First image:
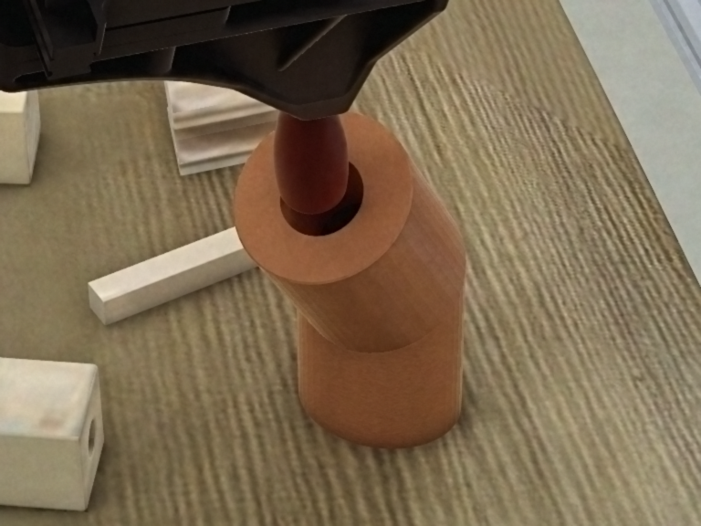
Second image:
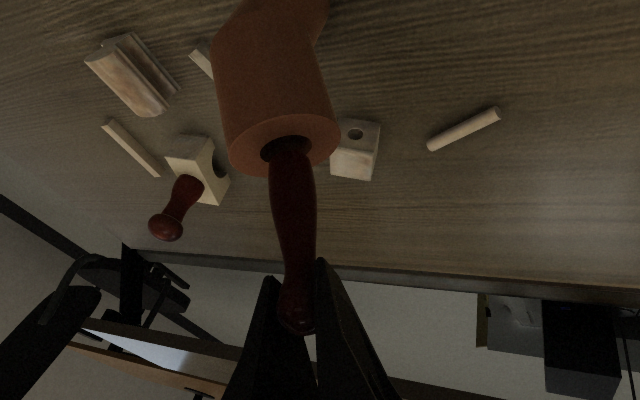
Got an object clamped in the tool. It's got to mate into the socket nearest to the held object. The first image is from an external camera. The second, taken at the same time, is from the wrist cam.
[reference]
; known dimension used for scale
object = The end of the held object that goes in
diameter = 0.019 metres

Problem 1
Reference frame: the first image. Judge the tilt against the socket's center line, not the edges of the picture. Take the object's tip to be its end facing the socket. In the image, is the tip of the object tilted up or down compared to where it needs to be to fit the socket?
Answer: down

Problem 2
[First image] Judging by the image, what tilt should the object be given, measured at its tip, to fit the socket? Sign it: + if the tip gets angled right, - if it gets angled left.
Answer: 16.1°
